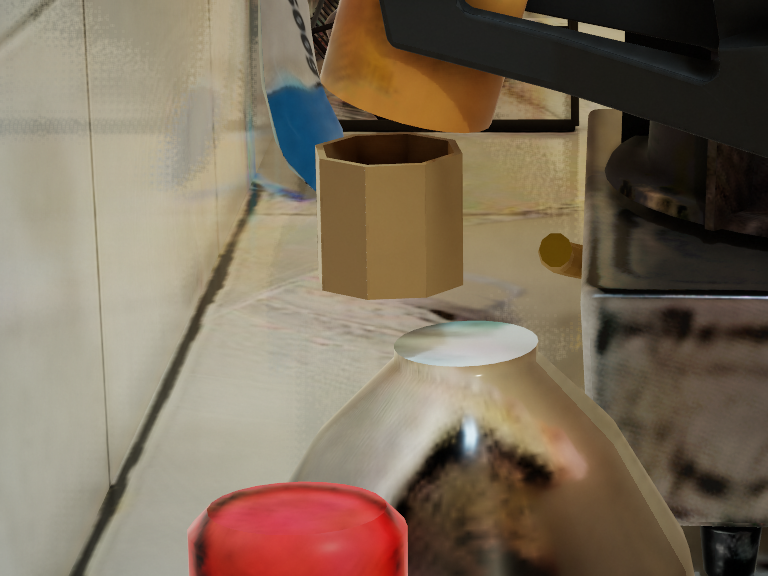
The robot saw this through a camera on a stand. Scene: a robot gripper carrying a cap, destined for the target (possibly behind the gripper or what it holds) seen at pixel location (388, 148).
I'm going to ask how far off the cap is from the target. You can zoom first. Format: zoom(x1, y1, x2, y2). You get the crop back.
zoom(200, 0, 520, 320)
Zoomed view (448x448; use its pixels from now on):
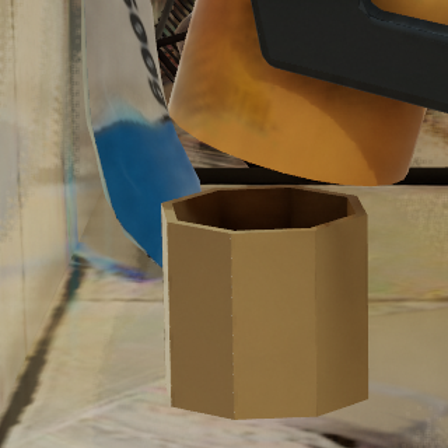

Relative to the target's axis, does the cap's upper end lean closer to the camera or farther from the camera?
closer

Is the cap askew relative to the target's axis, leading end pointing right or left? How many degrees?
16° left

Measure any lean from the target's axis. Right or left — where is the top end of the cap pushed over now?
It is pushed over to the right.

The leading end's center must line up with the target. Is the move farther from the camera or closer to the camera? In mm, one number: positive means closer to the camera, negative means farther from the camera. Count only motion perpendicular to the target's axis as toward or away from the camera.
8.0

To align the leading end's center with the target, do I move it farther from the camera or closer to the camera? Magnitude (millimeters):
8.0 mm closer

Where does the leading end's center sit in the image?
[288, 139]

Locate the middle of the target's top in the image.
[263, 208]

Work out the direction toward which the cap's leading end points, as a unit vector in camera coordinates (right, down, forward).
[-0.26, 0.90, 0.34]

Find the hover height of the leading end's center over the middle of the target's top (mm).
7.6

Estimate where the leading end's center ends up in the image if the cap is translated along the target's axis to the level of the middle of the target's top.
[288, 194]
